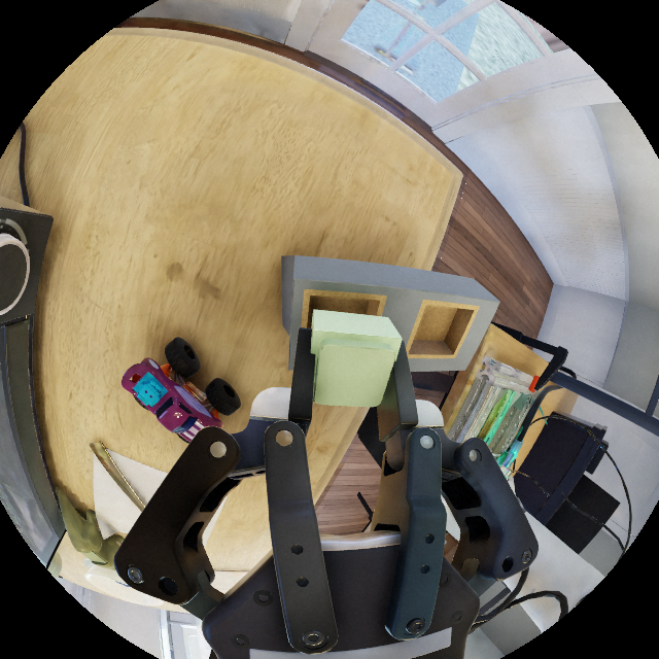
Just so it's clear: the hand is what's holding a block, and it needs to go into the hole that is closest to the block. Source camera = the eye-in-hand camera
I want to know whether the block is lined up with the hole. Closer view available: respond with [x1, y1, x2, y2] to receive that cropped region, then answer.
[280, 280, 440, 440]
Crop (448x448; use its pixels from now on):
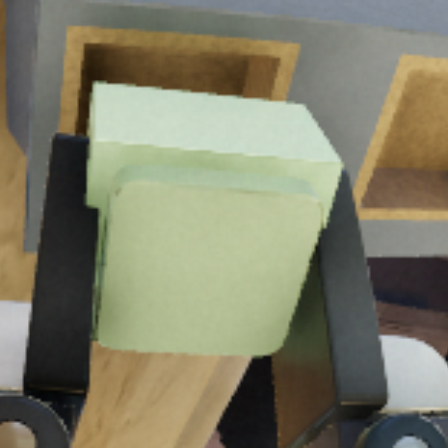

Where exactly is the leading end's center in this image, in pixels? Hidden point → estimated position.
(185, 187)

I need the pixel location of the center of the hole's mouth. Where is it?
(170, 132)

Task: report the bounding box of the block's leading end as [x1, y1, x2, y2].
[73, 81, 305, 275]

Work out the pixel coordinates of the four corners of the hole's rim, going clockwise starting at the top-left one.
(84, 42), (281, 57), (241, 206), (68, 201)

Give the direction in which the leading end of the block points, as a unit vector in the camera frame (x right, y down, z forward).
[-0.06, -0.43, 0.90]

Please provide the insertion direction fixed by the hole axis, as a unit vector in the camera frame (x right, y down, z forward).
[-0.10, -0.58, 0.81]

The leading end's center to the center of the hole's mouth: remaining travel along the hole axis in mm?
14.7 mm

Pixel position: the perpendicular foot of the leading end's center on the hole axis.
(183, 186)

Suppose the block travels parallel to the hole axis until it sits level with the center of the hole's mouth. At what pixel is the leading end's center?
(171, 132)

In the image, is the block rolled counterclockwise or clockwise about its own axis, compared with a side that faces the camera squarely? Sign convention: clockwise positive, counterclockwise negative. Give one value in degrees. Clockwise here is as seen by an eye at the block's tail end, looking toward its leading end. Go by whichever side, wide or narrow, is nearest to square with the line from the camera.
21

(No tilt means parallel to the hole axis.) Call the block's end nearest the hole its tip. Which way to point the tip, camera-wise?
Toward the camera.

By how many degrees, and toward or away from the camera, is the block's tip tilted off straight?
10 degrees, away from the camera.

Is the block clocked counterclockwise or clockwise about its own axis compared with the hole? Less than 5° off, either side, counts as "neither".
neither

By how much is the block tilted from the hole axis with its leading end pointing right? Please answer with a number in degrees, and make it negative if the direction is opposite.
0

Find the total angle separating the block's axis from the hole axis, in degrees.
10°
